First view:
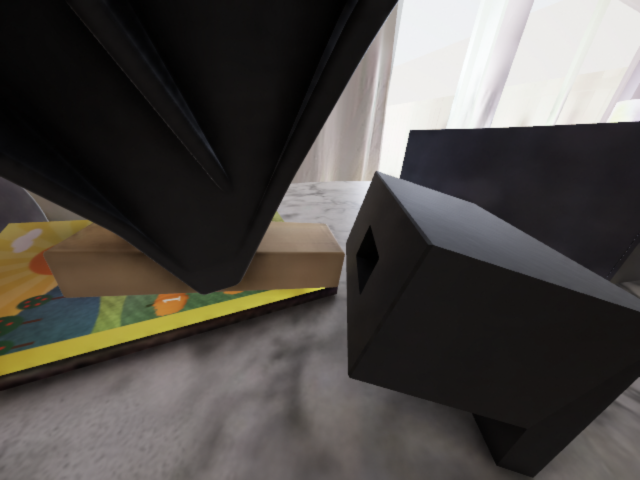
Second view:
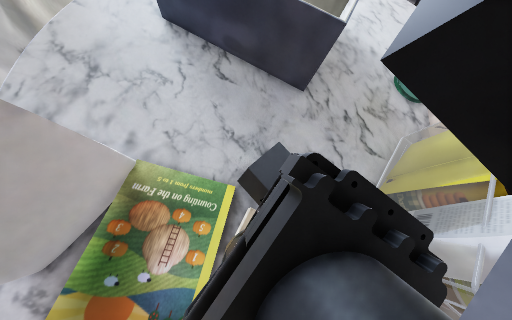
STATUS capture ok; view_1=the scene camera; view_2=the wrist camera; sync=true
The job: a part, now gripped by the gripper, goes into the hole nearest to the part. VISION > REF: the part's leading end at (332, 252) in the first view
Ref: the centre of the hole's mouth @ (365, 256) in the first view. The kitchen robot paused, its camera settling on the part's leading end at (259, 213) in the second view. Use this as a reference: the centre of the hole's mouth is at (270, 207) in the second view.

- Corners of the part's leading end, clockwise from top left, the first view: (327, 222), (346, 253), (338, 288), (322, 252)
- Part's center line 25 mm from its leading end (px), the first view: (264, 252)
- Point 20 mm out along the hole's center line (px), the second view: (258, 221)
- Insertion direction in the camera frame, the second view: [0.65, -0.54, 0.54]
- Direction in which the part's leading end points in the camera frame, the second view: [0.45, -0.80, 0.41]
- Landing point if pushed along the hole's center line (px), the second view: (266, 205)
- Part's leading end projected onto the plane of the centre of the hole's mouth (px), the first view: (359, 261)
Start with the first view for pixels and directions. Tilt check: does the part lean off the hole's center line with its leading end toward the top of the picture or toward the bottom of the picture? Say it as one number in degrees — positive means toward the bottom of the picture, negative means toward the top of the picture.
-16
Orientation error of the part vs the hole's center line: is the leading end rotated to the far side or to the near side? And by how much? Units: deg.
13° to the far side
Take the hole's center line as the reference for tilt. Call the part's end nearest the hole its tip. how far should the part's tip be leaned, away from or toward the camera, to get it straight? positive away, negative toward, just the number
-13°
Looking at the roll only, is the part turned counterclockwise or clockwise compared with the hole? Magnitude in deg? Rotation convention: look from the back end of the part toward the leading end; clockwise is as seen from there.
2° counterclockwise
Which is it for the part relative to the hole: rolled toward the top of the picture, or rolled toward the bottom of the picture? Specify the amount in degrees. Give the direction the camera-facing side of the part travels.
2° up
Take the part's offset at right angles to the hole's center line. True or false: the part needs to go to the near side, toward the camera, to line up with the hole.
True
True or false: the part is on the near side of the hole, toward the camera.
False
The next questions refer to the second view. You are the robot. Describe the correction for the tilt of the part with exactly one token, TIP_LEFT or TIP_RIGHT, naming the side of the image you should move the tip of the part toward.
TIP_RIGHT
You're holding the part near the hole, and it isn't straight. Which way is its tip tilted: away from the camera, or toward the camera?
toward
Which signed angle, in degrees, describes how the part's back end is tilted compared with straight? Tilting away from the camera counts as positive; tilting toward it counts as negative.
+12°
